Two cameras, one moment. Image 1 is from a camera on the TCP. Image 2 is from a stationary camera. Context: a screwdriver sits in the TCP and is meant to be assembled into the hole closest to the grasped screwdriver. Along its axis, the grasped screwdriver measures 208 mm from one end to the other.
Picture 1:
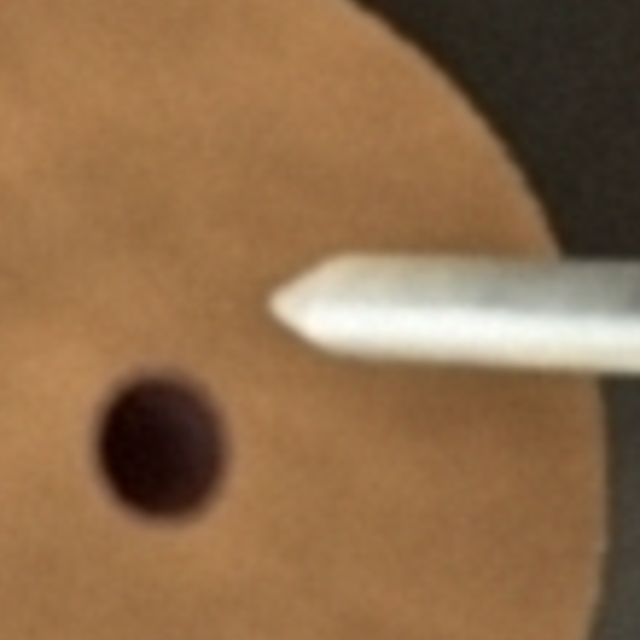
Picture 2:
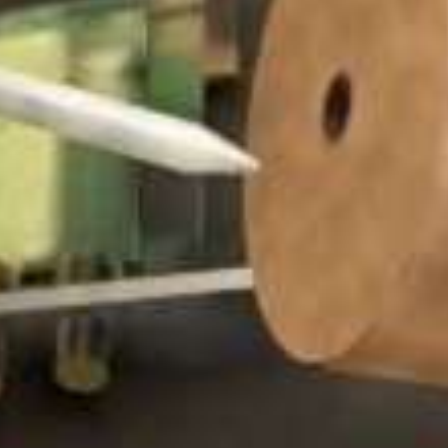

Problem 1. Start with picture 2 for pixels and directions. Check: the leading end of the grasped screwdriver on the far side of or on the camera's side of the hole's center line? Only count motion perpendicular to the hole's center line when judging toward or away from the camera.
far side

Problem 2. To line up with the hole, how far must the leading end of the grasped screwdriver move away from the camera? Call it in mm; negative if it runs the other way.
-1.1

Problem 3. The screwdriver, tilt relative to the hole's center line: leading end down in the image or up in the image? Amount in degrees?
down, 8°

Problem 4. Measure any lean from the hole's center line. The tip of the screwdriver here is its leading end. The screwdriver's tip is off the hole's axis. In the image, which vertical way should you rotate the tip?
Up

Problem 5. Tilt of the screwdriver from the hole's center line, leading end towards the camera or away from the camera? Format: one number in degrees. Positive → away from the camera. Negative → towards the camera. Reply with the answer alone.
-1

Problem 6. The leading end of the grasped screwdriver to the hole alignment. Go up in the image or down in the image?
up

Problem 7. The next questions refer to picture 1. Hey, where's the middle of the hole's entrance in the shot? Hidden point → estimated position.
[160, 448]

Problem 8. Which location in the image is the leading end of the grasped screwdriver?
[281, 303]

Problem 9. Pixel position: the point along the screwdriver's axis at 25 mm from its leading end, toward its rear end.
[595, 317]

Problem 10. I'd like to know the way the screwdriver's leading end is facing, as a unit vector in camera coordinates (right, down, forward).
[-0.43, 0.07, 0.90]

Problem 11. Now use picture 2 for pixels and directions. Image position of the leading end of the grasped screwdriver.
[258, 167]

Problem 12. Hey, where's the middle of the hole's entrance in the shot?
[336, 108]

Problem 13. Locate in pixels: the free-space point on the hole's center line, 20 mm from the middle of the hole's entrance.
[107, 74]

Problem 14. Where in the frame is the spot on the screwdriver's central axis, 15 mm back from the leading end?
[90, 118]

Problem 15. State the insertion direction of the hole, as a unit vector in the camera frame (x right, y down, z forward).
[0.98, 0.14, 0.14]

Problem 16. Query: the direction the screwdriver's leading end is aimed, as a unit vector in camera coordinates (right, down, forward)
[0.95, 0.28, 0.11]

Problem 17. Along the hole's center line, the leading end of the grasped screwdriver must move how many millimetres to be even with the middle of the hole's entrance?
5.6 mm

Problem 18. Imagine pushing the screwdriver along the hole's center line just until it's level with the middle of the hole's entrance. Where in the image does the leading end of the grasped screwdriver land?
[321, 176]

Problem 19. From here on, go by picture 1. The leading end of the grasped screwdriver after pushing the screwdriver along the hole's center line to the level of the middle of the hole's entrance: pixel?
[214, 320]

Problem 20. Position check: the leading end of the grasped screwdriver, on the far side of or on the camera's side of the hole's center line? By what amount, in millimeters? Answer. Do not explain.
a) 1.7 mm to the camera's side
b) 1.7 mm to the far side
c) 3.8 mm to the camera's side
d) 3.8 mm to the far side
d

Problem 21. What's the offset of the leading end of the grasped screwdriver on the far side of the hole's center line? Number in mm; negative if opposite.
3.8
